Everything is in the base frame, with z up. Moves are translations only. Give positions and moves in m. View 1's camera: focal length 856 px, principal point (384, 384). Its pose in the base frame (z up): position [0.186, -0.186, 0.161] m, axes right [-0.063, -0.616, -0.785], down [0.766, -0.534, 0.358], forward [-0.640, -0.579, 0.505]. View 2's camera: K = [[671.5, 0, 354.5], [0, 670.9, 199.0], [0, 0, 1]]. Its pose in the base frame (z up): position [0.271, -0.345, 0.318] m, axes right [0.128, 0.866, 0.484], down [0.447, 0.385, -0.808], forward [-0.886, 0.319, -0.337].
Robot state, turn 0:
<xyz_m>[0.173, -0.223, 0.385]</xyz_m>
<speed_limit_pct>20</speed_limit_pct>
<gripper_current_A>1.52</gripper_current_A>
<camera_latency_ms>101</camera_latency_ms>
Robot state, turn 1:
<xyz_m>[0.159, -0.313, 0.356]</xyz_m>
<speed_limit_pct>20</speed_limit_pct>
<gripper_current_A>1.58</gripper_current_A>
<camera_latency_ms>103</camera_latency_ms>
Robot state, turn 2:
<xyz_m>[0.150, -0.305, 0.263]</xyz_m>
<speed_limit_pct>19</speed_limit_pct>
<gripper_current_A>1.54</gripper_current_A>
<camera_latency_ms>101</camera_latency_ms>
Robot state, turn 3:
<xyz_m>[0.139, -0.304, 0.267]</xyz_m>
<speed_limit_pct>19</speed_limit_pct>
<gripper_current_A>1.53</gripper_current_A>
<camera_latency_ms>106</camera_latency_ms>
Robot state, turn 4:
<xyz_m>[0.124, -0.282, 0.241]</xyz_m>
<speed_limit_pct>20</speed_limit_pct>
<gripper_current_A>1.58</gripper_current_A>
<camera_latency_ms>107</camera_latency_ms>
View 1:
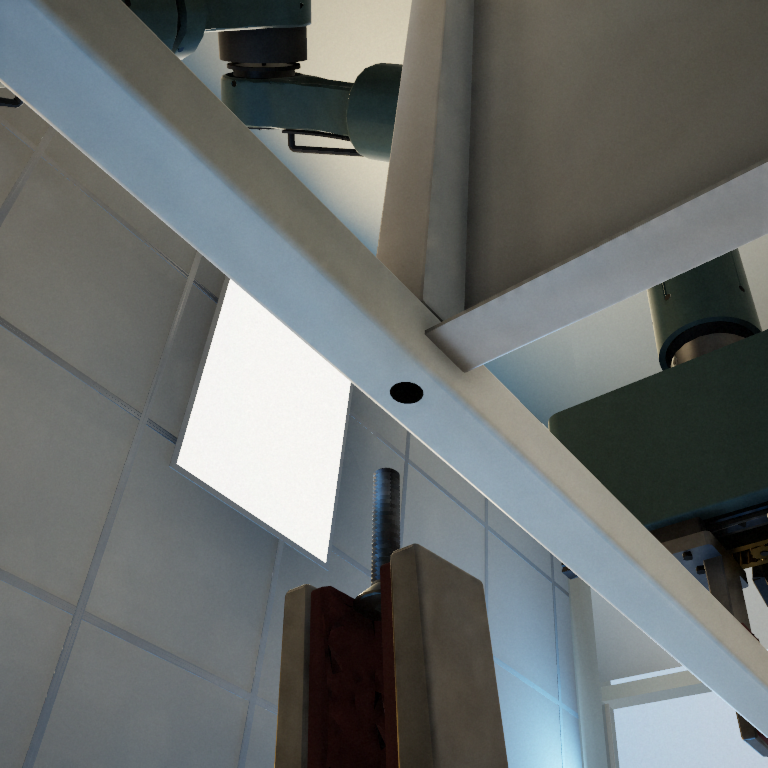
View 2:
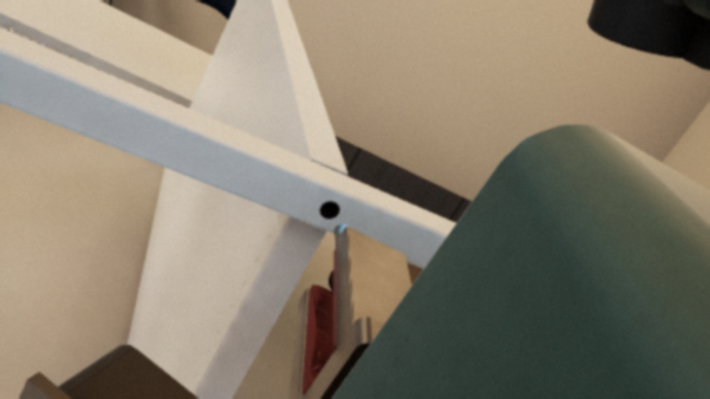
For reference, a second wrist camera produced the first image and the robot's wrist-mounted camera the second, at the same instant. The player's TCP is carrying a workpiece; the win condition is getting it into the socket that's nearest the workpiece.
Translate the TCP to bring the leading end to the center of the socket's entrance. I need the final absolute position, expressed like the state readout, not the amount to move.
[0.107, -0.283, 0.238]
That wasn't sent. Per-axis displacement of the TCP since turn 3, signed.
[-0.015, 0.022, -0.026]
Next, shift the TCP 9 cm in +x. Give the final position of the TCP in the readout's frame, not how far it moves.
[0.214, -0.282, 0.241]
